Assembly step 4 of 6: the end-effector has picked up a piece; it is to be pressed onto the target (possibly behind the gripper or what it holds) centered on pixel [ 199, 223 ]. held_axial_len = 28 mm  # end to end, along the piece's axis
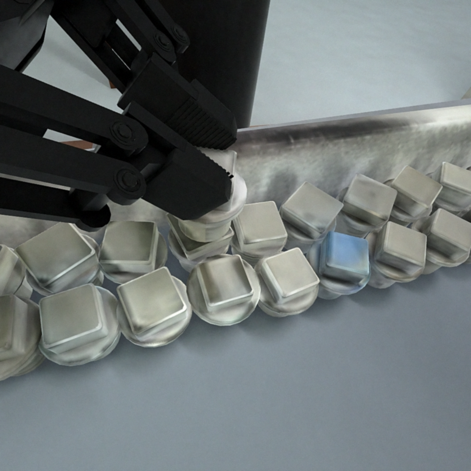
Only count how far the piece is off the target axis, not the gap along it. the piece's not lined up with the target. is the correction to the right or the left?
to the left
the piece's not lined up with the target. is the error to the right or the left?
to the right
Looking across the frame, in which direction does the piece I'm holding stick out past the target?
To the right.
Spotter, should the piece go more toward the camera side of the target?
No
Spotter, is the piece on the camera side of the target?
Yes
